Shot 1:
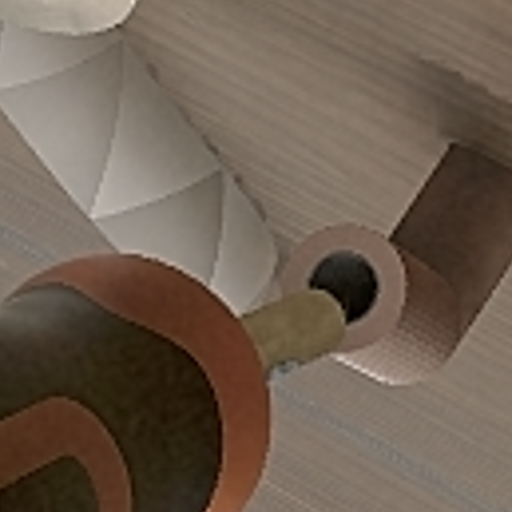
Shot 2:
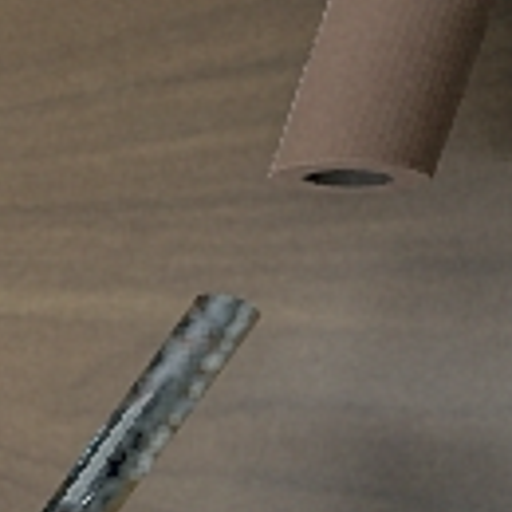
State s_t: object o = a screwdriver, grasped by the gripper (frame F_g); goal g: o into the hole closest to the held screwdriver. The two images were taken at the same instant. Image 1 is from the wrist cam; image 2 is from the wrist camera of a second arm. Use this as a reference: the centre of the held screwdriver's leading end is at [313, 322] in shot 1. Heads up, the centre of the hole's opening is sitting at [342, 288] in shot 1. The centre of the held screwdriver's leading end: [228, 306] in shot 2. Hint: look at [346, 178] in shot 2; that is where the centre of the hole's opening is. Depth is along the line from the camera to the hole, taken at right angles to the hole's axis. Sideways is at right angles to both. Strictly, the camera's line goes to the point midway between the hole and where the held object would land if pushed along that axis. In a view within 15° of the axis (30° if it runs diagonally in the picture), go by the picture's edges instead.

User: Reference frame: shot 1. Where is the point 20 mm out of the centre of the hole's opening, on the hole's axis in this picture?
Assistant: [299, 262]

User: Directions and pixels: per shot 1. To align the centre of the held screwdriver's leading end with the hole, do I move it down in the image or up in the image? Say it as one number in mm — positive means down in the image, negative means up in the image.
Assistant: -5.5

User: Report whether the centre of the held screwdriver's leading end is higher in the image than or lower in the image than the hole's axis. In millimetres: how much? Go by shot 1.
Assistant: 5.5 mm lower

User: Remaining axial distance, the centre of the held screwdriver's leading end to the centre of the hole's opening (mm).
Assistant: 21.4 mm

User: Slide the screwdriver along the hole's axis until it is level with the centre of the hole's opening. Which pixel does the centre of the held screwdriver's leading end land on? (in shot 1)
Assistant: [359, 346]

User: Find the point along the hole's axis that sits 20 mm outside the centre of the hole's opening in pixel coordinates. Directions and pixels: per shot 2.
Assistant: [301, 306]

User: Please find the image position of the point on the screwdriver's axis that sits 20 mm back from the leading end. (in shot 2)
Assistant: [153, 410]

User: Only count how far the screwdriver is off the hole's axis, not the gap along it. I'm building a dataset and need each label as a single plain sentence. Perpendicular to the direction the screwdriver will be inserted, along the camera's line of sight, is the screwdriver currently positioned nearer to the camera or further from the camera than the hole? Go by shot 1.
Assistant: It is positioned nearer to the camera.

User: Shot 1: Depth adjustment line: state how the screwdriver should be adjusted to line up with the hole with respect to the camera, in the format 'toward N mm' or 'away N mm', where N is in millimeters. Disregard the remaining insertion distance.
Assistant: away 5.9 mm

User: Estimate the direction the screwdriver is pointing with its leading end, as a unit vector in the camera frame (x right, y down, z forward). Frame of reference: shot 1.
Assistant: [0.44, -0.12, 0.89]

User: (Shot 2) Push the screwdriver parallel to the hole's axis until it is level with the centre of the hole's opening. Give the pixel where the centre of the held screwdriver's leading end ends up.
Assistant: [274, 174]

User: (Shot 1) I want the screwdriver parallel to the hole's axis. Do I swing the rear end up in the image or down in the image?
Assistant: up

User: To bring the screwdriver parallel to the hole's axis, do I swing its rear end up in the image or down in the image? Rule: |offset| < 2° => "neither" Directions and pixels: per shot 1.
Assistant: up

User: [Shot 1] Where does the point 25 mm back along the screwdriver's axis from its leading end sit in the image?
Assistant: [229, 360]
